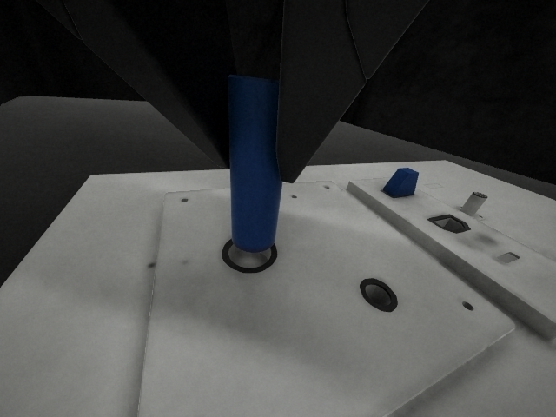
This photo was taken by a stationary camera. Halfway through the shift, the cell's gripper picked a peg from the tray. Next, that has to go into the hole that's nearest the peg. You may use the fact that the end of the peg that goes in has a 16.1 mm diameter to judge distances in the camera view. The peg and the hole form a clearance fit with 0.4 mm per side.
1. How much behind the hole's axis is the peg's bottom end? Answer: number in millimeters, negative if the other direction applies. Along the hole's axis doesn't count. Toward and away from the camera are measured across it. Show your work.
Leading end at (253, 238), hole at (250, 251)
Gap along the axis ≈ 9.0 mm
Pushed straight in, it lands at (252, 255)
Its miss has a component of 4.0 px toward the viewer
Scale that way ≈ 1.85 px/mm
Offset = 4.0 / 1.85 = 2.2 mm
=> -2.2

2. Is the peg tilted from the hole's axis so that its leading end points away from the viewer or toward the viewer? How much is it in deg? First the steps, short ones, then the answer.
Leading end at (253, 238)
30 mm back along its center line: (258, 159)
If it were straight, that would be at (259, 159)
The difference has a component of 0.4 px away from the viewer
At about 1.2 px/mm, that's 0.4 / 1.2 = 0.3 mm
Its back end leans asin(0.3 / 30) = 1° that way, so its leading end points toward the viewer
=> 1° toward
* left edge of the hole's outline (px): (228, 250)
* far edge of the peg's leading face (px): (254, 224)
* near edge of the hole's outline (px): (249, 268)
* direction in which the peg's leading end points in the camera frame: [-0.11, 0.84, 0.53]
